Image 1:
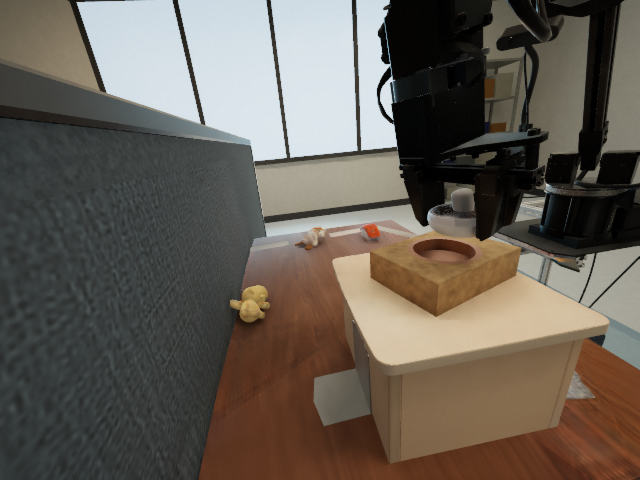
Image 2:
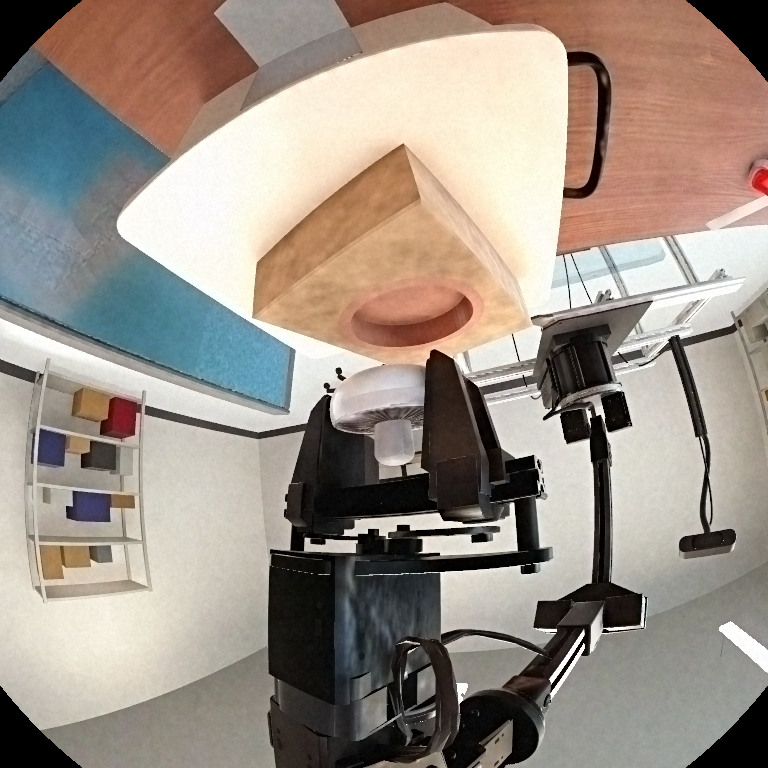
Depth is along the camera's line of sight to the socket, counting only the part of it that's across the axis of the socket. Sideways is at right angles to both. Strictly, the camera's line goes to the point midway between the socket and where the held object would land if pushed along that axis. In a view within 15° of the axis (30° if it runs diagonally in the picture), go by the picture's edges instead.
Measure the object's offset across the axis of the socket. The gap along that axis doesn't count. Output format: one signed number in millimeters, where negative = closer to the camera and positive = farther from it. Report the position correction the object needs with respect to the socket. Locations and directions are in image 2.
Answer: -7.0
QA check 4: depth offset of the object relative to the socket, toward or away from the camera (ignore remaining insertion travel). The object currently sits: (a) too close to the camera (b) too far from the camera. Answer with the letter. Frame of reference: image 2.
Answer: b
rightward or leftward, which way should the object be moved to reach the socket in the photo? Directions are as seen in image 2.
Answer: rightward
